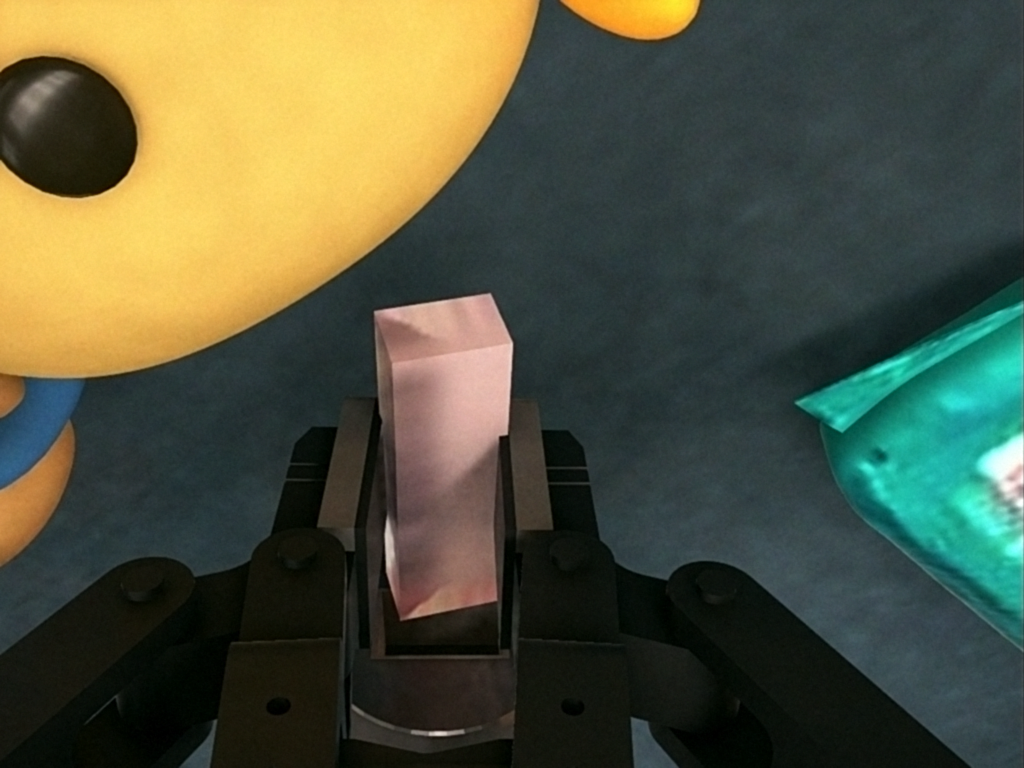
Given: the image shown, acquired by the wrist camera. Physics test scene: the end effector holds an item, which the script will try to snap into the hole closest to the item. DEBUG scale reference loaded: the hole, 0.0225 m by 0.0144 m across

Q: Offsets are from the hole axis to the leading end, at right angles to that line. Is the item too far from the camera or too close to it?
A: Too far from the camera, by 5.9 mm.

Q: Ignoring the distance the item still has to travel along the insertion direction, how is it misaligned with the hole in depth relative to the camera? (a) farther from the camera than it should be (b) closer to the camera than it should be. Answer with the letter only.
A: a

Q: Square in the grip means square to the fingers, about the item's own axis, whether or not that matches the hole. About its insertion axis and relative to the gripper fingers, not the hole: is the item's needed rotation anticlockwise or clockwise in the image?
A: clockwise

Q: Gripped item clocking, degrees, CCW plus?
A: +16.2°

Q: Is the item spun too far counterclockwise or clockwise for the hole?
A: Counterclockwise

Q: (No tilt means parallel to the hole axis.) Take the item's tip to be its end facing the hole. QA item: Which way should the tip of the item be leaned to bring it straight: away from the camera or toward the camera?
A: The tip should be leaned 6.2° toward the camera.
